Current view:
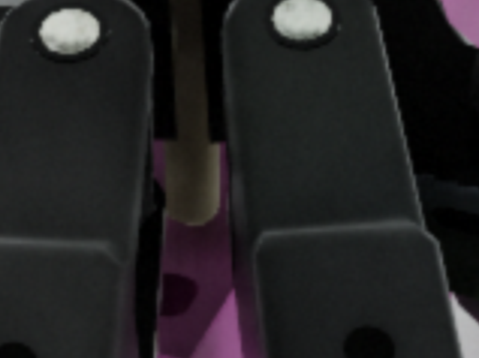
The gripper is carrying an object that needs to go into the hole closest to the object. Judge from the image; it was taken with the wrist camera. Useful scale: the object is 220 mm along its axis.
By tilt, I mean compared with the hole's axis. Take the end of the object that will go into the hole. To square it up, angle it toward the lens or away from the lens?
Away from the lens

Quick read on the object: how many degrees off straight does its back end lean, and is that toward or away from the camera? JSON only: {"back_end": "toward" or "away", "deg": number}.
{"back_end": "away", "deg": 10}

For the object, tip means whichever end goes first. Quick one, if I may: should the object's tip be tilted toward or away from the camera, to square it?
Away

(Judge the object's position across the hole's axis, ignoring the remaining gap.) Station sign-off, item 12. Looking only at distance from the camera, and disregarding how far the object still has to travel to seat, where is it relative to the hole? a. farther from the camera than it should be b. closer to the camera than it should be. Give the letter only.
a

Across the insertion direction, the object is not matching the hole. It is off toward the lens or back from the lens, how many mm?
Back from the lens, 9.0 mm.

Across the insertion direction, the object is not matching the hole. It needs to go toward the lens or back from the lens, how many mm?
Toward the lens, 9.0 mm.

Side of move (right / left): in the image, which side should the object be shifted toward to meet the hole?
Left

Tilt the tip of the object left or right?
Right
